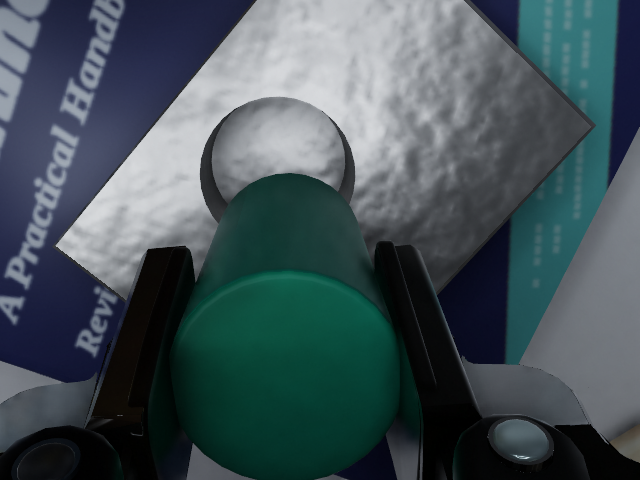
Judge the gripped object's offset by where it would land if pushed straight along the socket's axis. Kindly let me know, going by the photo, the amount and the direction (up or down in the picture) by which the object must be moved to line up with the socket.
Up, 13.8 mm
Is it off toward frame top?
No
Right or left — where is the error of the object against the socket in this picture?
Right
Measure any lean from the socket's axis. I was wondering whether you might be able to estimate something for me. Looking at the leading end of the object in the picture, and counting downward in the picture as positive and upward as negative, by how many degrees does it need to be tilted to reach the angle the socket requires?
+4°
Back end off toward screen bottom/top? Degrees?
Toward screen bottom, 4°
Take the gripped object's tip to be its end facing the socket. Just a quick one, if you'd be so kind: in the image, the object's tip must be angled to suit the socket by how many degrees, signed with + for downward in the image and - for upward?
+4°
